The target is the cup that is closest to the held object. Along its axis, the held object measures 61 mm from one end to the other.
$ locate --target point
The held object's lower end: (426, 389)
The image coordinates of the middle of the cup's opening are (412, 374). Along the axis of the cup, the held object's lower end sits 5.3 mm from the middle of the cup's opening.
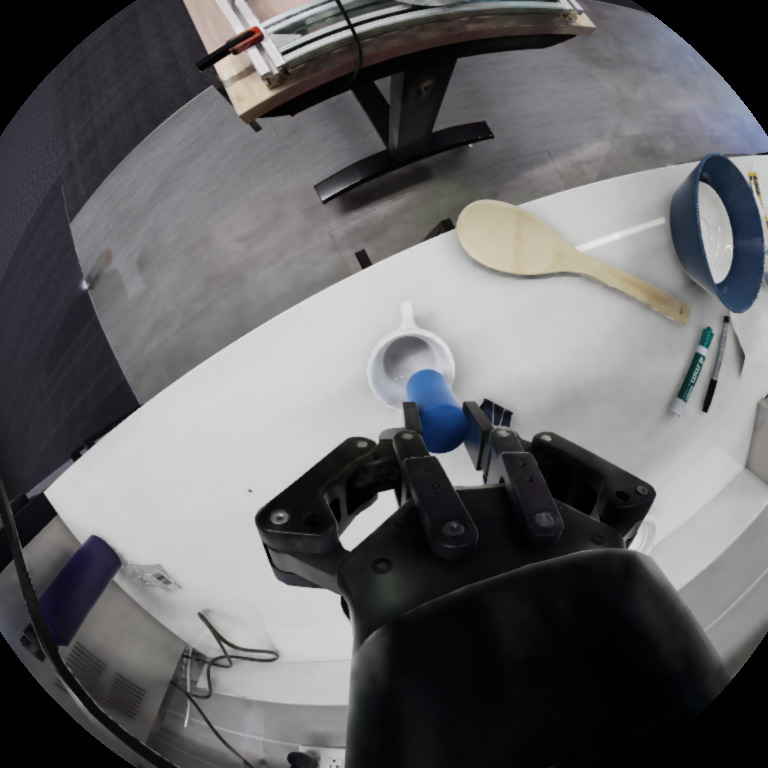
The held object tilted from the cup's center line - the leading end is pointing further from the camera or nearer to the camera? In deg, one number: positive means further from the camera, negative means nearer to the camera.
-1
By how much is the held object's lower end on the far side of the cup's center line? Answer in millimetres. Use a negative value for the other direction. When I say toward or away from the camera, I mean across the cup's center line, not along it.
11.7
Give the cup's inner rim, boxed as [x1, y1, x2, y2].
[372, 335, 451, 411]
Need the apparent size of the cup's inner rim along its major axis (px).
80
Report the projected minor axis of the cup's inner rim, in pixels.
75
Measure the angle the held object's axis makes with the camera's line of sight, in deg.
22
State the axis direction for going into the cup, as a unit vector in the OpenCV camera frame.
[0.01, -0.32, 0.95]
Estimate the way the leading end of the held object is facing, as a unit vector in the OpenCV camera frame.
[-0.01, -0.34, 0.94]
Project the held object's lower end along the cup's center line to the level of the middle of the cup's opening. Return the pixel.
(425, 386)
